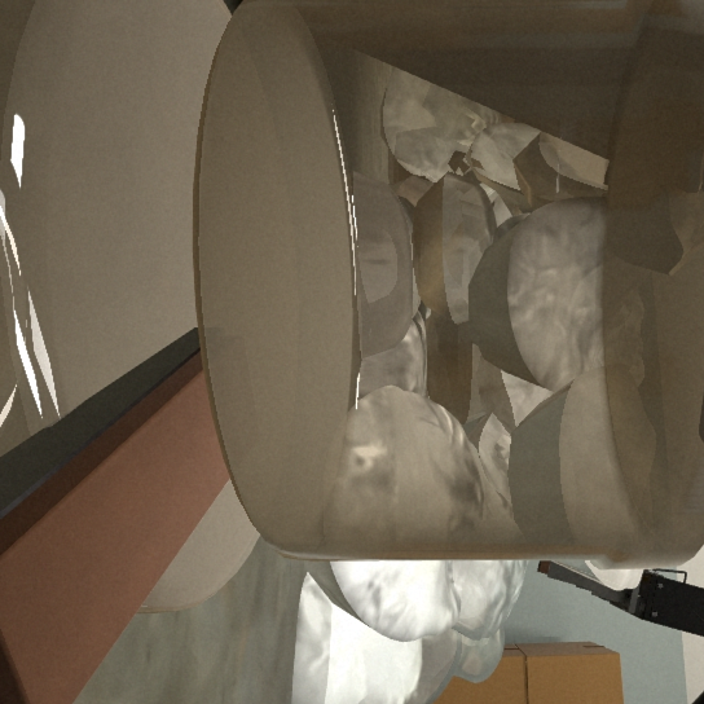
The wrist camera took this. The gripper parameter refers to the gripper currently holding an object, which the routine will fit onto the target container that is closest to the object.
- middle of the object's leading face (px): [304, 290]
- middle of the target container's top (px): [225, 290]
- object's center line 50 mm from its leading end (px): [590, 288]
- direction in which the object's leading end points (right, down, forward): [-1.00, 0.01, -0.03]
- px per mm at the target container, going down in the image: 6.4
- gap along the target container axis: 9.9 mm
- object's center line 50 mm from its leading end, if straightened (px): [588, 290]
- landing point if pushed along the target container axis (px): [246, 290]
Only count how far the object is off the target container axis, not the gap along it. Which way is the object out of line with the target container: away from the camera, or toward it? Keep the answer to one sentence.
It is out of line away from the camera.
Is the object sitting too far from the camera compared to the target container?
Yes
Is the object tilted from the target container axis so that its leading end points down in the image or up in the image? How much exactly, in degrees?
down, 0.3°
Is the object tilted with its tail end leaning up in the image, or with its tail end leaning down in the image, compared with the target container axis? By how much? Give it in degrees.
up, 0.3°
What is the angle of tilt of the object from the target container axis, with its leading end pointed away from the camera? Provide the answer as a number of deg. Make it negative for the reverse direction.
1.7
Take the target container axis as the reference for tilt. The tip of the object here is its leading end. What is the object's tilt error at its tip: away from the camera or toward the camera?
The tip is off by 1.7° away from the camera.
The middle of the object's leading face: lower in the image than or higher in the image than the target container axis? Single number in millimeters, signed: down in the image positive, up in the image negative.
-0.1
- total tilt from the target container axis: 1.7°
